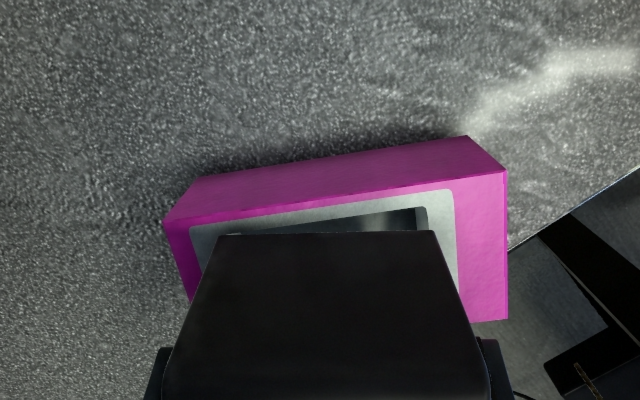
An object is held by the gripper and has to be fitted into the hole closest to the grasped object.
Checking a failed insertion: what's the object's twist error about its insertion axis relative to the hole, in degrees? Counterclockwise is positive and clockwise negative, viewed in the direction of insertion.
-7°
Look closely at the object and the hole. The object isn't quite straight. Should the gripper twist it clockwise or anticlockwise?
anticlockwise
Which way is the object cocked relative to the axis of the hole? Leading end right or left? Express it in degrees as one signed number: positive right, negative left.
0
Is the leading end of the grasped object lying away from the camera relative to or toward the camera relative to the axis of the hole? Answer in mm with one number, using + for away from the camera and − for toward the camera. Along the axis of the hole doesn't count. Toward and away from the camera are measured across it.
0.8
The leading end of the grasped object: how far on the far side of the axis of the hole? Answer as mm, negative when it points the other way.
0.8
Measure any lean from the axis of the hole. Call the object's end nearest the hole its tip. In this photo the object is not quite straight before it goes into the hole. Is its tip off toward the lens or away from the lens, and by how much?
Toward the lens, 6°
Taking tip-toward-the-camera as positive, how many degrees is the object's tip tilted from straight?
6 degrees
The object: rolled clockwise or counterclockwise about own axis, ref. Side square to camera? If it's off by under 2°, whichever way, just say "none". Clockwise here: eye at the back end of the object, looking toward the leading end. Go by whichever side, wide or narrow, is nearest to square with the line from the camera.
counterclockwise
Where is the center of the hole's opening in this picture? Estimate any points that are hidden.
[328, 272]
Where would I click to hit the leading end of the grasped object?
[327, 279]
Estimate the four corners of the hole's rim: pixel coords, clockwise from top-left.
[215, 236], [426, 205], [435, 306], [243, 330]
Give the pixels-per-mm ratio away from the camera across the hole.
2.4
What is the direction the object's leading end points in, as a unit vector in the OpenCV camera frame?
[0.02, -0.48, 0.88]
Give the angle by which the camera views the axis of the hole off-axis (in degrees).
32°
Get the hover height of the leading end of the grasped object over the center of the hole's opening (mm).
3.6 mm
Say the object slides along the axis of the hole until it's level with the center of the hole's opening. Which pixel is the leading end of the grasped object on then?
[327, 274]
